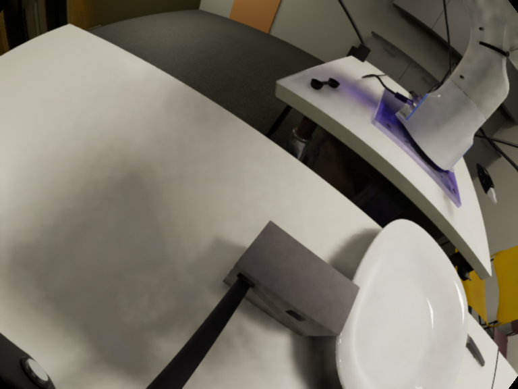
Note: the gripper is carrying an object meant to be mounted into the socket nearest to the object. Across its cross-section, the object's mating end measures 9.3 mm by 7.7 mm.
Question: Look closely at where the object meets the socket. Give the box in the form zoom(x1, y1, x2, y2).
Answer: zoom(180, 250, 280, 350)
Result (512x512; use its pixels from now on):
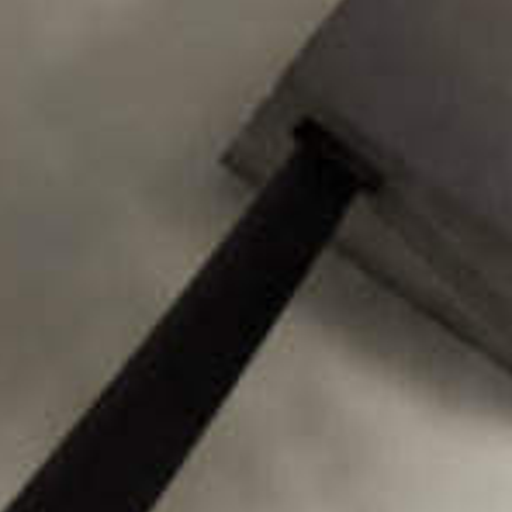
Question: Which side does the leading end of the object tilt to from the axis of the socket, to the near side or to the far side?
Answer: Far side
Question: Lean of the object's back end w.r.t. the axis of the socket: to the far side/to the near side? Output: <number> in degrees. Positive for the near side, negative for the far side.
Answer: 21.3
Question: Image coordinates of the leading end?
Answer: (323, 173)
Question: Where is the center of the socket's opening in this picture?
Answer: (340, 157)
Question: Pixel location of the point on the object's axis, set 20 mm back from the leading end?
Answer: (235, 298)
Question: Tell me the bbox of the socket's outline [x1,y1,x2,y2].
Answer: [288, 114, 396, 197]
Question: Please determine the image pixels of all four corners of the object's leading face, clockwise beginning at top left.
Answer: (302, 134), (368, 178), (344, 210), (281, 168)
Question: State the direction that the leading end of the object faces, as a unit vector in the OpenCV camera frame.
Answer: [0.39, -0.35, 0.85]
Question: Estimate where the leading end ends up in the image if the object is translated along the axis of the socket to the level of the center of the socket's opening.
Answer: (340, 151)
